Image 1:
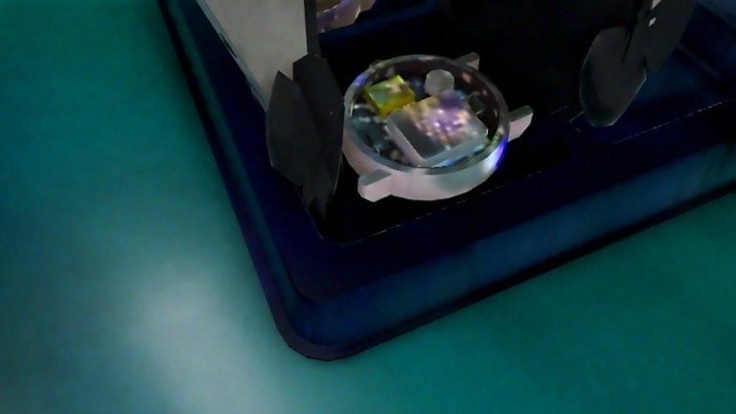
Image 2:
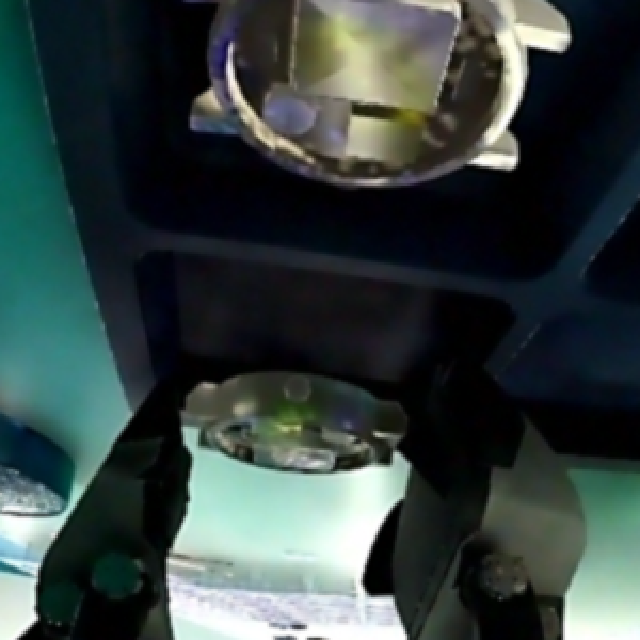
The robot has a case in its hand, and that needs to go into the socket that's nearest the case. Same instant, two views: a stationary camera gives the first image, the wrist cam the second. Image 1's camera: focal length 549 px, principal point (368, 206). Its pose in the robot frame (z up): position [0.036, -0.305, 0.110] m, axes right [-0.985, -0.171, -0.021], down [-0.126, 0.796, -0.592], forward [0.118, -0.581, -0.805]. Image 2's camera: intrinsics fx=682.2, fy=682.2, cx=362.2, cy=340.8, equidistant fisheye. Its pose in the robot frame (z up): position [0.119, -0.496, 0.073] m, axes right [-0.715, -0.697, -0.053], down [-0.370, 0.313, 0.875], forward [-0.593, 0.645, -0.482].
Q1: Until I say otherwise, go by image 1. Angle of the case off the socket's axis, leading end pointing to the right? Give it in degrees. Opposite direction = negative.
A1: -1

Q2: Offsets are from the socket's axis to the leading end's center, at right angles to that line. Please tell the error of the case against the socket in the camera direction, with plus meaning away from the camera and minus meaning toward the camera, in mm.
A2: -12.4 mm

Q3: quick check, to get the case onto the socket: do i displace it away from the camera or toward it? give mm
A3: away from the camera, 12.4 mm

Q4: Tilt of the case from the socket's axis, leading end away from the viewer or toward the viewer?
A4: away

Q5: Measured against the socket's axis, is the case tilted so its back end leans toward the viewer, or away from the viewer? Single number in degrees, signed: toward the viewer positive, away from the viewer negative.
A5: 2
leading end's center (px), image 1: (421, 139)
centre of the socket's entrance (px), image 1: (397, 108)
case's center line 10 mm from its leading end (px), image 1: (424, 108)
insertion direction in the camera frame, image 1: [0.02, 0.59, 0.81]
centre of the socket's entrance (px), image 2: (309, 365)
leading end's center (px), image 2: (298, 404)
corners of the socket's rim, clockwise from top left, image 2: (132, 246), (526, 303), (423, 439), (162, 406)
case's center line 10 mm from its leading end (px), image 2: (293, 450)
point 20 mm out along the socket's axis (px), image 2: (300, 465)
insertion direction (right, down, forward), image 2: [0.05, -0.87, 0.48]
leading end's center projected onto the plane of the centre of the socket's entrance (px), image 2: (299, 394)
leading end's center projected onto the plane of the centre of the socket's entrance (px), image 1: (420, 146)

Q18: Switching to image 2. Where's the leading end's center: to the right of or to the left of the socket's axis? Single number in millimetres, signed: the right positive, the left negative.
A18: -1.4
